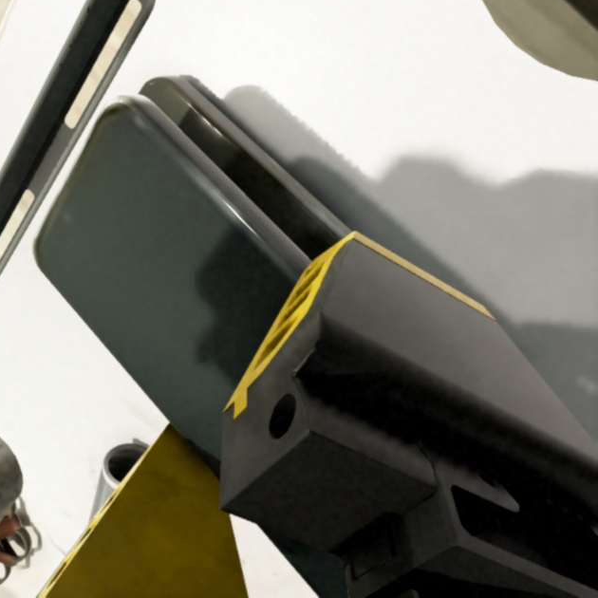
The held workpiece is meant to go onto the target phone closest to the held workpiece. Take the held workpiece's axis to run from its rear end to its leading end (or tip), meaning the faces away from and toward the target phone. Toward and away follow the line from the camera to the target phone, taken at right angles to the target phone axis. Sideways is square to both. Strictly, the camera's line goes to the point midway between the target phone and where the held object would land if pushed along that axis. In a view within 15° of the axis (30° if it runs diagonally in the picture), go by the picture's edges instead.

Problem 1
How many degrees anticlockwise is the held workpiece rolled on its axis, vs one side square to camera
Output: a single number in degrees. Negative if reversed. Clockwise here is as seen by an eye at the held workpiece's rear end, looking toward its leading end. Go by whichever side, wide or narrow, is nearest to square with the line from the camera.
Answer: +5
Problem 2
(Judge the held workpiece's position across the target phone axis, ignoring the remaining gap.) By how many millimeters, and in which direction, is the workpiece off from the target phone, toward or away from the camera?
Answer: 7.9 mm toward the camera
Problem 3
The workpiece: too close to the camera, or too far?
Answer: Too close
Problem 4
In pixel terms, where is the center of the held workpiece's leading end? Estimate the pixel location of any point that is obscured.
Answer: [247, 346]
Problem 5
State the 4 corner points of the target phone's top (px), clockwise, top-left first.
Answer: [152, 64], [537, 416], [359, 530], [55, 227]
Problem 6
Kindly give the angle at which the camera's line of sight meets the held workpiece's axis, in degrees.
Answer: 38°
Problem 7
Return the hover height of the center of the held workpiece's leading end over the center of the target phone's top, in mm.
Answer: 32.3 mm
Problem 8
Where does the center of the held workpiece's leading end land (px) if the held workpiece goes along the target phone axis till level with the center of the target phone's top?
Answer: [284, 303]
